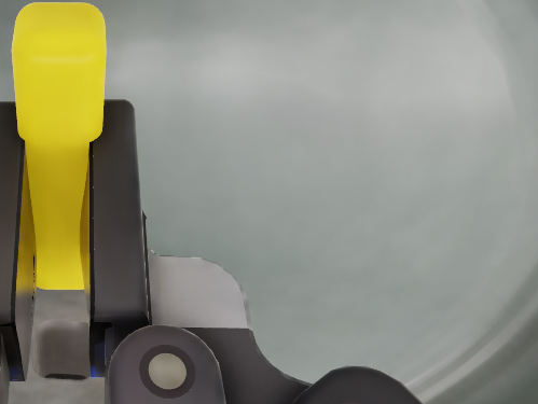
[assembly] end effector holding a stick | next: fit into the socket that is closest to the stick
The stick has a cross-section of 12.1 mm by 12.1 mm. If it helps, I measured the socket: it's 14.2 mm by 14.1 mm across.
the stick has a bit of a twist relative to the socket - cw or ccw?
ccw
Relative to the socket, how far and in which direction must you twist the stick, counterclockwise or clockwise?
Twist it 3° clockwise.
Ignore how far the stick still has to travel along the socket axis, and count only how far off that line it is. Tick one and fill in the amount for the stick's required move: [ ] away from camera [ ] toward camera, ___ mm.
Toward camera, 2.5 mm
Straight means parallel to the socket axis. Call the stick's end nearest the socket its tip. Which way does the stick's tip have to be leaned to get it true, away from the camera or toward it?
Away
